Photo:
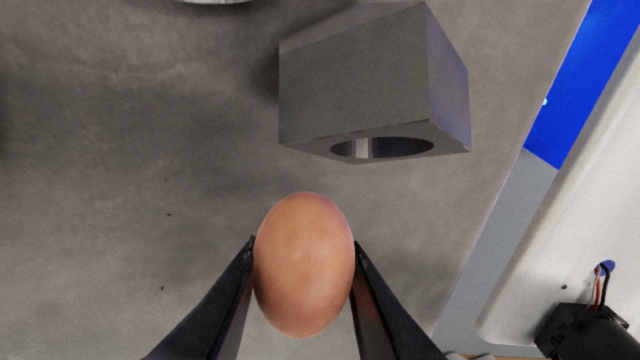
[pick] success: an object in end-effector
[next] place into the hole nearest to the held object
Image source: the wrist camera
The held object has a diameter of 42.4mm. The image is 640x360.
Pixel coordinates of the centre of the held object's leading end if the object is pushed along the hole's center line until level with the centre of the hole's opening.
(309, 147)

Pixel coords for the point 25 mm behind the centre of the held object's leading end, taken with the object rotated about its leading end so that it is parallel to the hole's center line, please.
(309, 253)

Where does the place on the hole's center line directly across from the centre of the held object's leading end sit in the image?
(381, 192)

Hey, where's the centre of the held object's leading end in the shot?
(309, 191)

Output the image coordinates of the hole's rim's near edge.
(386, 136)

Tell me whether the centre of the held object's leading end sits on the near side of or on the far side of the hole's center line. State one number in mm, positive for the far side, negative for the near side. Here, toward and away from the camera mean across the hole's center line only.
-6.2

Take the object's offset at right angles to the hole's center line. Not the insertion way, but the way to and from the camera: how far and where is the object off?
6.2 mm too close to the camera

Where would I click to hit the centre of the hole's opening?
(380, 149)

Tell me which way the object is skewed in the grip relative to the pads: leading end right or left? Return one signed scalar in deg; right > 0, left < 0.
-1

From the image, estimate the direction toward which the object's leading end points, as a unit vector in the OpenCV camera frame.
[0.08, -1.00, -0.06]

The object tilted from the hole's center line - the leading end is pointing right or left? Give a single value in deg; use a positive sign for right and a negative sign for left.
+5

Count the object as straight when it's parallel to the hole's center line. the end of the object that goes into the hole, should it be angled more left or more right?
left

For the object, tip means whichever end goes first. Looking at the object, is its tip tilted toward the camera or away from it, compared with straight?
toward

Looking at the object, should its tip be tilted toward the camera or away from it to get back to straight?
away
